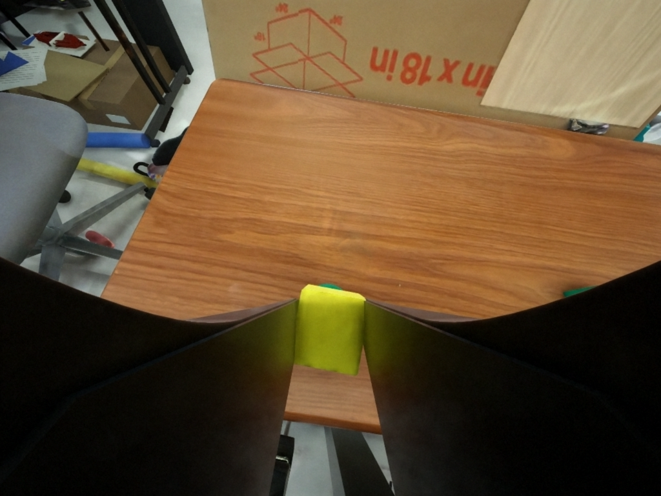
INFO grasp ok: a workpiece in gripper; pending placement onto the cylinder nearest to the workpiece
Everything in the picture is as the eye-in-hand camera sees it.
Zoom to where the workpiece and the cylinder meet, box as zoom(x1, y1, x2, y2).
zoom(260, 270, 400, 410)
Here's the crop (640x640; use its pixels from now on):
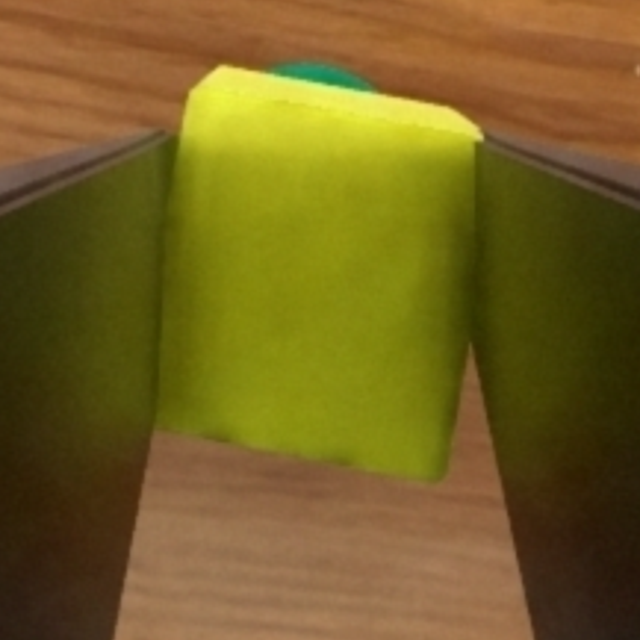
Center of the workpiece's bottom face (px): [312, 215]
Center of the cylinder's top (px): [305, 180]
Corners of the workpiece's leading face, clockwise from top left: [215, 61], [457, 108], [410, 372], [163, 324]
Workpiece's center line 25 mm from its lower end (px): [311, 274]
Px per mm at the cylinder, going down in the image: 8.4
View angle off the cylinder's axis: 7°
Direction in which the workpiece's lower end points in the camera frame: [-0.01, 0.09, 1.00]
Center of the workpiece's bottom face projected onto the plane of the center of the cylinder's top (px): [309, 219]
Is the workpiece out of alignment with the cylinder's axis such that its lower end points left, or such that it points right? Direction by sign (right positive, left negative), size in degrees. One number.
3
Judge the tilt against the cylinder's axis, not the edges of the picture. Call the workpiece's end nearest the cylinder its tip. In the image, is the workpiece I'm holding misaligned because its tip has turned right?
Yes
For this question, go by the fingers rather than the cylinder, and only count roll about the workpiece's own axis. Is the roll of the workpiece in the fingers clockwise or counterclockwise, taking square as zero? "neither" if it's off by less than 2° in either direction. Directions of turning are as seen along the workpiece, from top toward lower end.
Clockwise
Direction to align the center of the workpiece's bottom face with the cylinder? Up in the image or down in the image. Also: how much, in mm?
Up, 4.6 mm
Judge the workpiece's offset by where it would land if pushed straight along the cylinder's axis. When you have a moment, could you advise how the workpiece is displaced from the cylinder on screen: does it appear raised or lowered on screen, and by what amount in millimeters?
Lowered, 4.6 mm
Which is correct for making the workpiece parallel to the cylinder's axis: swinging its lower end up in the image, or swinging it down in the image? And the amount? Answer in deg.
Down, 17°
